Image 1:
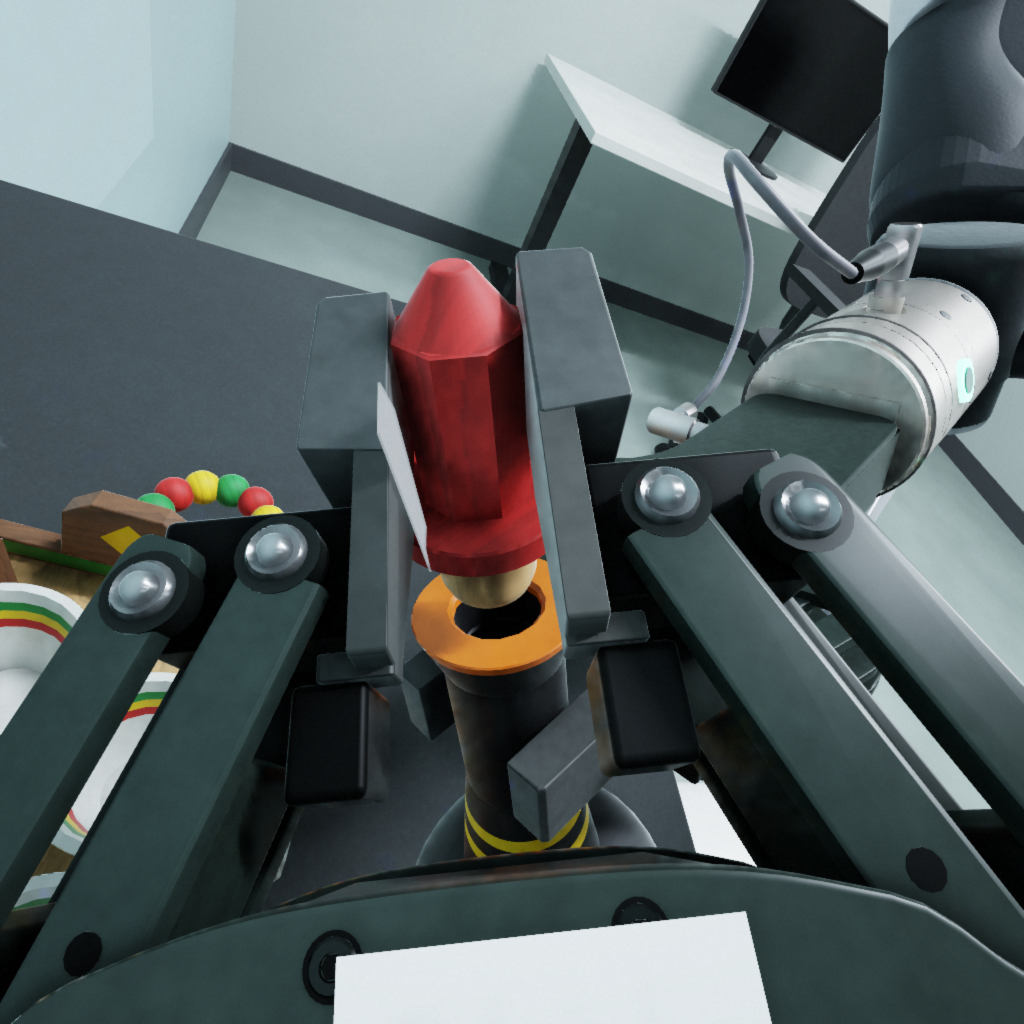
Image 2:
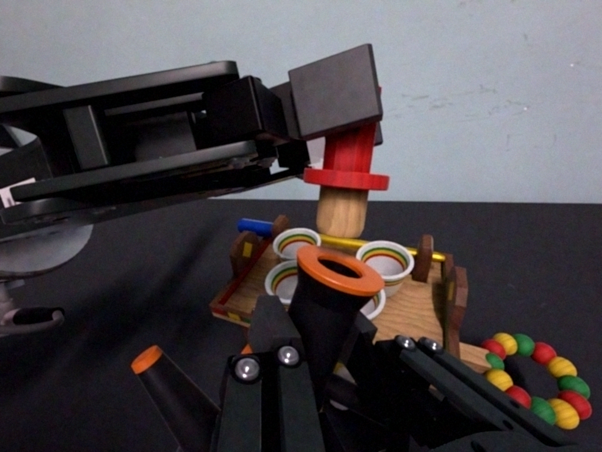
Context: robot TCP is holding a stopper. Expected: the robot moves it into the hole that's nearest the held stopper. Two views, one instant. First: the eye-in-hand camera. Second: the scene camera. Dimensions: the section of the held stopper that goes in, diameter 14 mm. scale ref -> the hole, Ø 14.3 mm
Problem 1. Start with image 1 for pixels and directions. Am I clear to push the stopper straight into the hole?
No. Swing the stopper's tail end 13° away from the viewer, pivoting on its leading end. Move the stopper 3.8 mm away from the viewer. Then push it straight in.
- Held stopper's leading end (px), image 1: [489, 574]
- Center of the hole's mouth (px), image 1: [496, 604]
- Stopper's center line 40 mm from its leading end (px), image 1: [456, 319]
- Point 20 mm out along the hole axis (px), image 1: [481, 497]
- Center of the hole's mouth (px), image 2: [340, 264]
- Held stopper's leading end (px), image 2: [338, 233]
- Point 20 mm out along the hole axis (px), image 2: [364, 202]
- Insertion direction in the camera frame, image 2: [-0.31, 0.92, 0.24]
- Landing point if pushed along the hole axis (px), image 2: [328, 259]
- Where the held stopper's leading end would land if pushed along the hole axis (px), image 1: [496, 620]
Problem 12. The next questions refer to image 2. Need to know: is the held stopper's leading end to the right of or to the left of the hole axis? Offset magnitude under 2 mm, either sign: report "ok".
Left
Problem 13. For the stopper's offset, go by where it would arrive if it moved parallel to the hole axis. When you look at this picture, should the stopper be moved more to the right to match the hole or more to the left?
right
